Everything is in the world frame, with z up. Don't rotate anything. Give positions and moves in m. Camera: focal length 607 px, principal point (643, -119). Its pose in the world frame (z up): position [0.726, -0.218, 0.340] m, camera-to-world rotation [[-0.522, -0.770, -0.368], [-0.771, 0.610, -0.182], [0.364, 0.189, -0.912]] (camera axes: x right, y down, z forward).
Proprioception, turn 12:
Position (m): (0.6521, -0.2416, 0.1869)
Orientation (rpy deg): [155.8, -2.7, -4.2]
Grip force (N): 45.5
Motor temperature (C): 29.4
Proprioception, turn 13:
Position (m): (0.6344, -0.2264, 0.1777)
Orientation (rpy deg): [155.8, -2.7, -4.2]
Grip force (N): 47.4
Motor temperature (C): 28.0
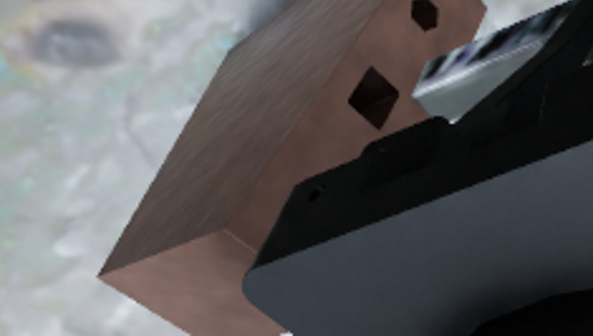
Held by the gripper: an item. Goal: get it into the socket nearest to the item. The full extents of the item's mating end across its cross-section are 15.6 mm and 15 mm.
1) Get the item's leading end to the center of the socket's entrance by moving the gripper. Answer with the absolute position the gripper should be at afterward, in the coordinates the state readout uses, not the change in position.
(0.6347, -0.2046, 0.1515)
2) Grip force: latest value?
47.4 N
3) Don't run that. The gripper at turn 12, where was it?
(0.6521, -0.2416, 0.1869)
